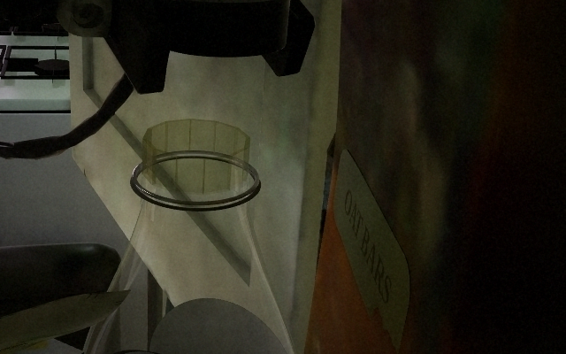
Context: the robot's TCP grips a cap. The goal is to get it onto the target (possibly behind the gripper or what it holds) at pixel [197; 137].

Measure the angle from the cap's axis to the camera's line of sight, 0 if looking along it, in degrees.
77°

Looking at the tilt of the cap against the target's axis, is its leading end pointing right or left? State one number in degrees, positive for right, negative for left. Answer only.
1

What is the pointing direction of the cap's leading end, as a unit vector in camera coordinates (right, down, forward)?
[-0.05, 0.93, 0.36]

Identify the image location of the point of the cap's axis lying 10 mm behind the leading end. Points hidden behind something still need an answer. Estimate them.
(222, 9)

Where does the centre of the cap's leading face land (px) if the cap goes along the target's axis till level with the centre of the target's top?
(217, 138)

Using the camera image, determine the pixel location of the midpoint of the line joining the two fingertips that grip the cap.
(234, 60)

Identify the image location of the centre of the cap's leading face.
(221, 43)

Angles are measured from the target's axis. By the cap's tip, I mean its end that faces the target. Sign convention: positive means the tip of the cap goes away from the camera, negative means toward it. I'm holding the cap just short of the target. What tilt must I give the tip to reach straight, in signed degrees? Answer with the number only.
3

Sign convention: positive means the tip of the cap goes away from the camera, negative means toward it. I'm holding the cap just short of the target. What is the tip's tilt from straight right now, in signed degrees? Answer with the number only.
-3

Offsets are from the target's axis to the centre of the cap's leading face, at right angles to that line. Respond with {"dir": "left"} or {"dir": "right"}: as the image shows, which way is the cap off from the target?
{"dir": "right"}

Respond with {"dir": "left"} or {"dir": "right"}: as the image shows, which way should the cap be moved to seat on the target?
{"dir": "left"}
